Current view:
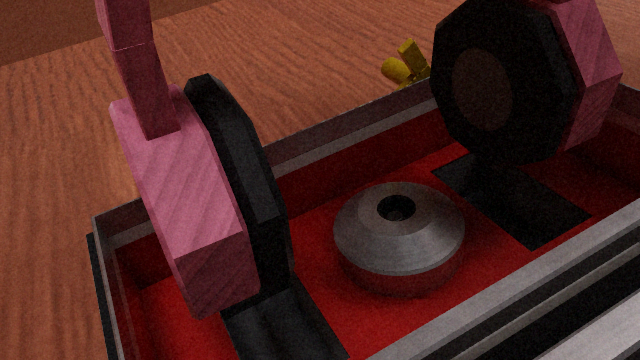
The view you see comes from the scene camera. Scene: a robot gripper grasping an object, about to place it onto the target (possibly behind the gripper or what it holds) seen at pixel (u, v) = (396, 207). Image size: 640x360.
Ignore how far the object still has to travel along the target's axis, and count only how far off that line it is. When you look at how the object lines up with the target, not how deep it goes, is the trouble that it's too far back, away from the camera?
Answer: No

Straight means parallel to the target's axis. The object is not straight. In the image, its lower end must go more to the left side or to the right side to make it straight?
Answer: right

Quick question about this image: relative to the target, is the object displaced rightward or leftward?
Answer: It's displaced leftward.

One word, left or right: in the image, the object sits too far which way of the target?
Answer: left

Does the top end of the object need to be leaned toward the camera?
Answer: No

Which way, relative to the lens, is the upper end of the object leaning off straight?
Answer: Toward the lens

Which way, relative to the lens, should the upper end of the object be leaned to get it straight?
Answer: Away from the lens
